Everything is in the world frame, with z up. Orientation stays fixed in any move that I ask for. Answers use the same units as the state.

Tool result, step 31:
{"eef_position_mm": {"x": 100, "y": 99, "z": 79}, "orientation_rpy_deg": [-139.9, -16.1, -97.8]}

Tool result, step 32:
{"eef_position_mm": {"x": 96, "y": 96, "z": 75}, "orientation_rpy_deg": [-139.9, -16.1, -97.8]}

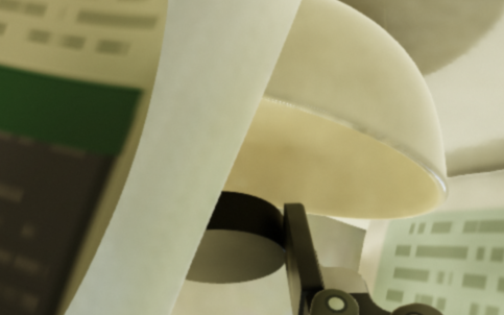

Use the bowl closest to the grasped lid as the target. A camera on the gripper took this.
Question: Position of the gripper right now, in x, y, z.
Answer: {"x": 96, "y": 96, "z": 75}
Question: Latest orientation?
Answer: [-139.9, -16.1, -97.8]
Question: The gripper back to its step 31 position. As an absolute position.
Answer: {"x": 100, "y": 99, "z": 79}
